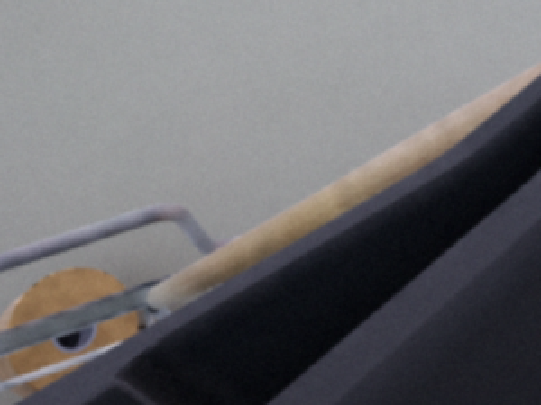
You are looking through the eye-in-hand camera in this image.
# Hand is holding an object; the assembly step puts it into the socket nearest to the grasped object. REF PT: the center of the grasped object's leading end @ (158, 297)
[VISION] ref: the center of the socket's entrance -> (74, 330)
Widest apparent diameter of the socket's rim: 40 px
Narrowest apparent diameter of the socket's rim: 35 px
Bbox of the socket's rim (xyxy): [54, 311, 92, 348]
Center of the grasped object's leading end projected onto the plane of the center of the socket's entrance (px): (78, 335)

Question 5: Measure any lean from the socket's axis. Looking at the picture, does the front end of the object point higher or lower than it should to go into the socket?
lower

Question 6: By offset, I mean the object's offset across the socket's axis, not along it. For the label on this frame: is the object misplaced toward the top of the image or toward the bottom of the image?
Bottom

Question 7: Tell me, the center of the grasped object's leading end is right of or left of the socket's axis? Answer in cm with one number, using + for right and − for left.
0.13

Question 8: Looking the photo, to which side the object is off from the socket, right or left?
Right

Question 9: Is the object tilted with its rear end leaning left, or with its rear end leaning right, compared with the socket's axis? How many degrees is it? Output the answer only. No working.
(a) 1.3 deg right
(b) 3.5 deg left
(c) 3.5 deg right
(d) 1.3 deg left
c

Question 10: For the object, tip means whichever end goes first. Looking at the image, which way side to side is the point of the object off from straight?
Left
